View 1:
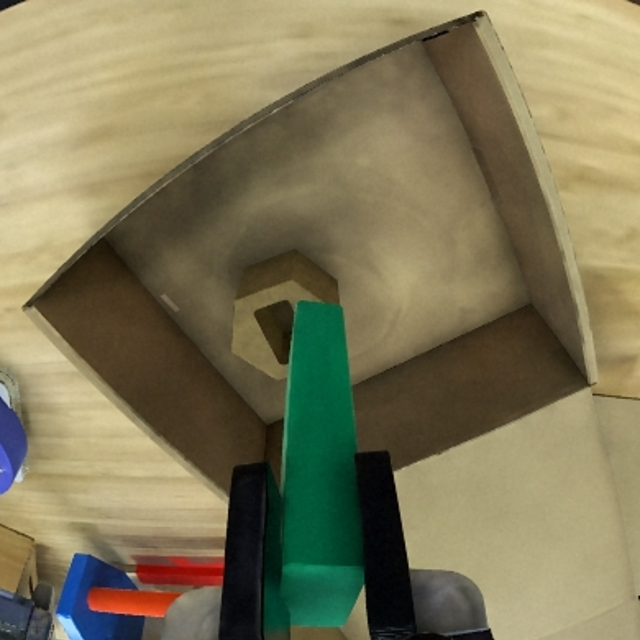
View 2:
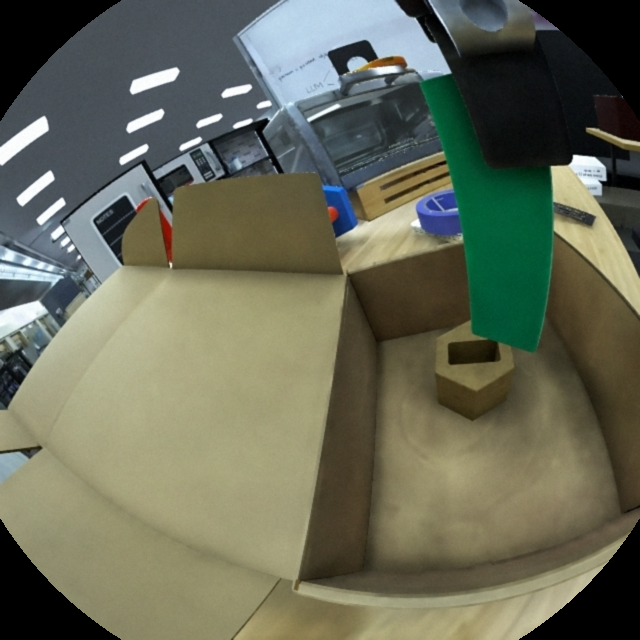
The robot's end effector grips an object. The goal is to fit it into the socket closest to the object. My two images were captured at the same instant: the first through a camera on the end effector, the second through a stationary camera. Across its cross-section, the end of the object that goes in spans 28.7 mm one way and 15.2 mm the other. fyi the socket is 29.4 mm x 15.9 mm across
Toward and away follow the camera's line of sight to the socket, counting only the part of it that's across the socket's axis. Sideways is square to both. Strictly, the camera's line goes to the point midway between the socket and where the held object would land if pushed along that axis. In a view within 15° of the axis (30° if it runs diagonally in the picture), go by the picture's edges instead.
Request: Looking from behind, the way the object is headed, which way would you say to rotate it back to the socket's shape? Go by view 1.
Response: Counterclockwise.

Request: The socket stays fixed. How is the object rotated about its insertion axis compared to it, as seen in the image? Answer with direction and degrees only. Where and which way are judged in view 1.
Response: clockwise 28 degrees

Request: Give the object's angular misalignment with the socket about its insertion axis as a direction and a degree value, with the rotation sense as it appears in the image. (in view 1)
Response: clockwise 28 deg

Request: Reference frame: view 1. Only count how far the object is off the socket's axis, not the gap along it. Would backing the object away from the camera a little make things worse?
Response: No

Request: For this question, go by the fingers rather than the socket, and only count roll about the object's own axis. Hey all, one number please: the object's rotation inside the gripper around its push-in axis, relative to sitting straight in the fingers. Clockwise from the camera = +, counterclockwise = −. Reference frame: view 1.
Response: 15°

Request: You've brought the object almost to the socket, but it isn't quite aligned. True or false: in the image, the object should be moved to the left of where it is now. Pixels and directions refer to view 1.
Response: True
